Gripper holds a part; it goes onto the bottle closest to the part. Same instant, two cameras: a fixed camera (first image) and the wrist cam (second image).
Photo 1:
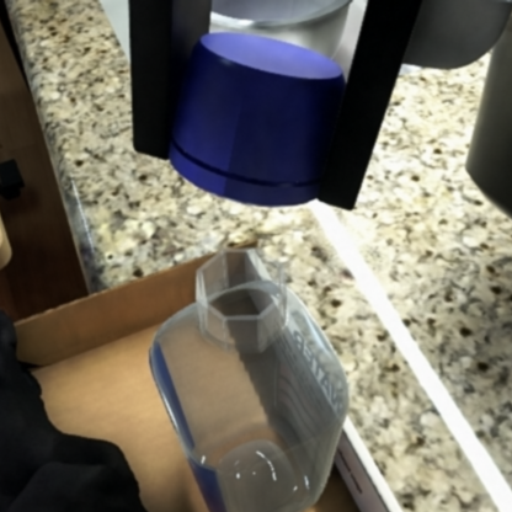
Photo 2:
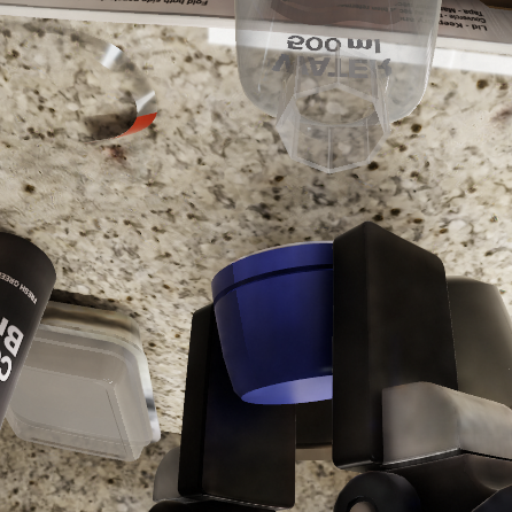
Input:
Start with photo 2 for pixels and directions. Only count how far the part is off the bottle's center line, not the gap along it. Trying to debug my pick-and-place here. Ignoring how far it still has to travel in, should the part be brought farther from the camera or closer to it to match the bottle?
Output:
Closer

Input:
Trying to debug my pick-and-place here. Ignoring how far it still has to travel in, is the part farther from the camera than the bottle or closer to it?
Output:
Farther

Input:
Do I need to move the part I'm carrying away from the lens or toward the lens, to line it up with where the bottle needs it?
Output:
I need to move it toward the lens.

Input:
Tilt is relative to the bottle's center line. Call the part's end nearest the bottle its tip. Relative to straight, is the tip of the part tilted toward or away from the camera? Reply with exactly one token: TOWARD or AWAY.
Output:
TOWARD

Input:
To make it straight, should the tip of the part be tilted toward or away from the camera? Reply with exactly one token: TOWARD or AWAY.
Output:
AWAY

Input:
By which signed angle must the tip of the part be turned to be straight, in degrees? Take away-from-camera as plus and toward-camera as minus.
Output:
+20.2°

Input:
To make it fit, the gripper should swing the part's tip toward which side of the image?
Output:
Right

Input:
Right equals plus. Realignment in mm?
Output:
6 mm

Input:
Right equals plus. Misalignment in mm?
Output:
-6 mm

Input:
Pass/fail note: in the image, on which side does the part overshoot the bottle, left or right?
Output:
Left
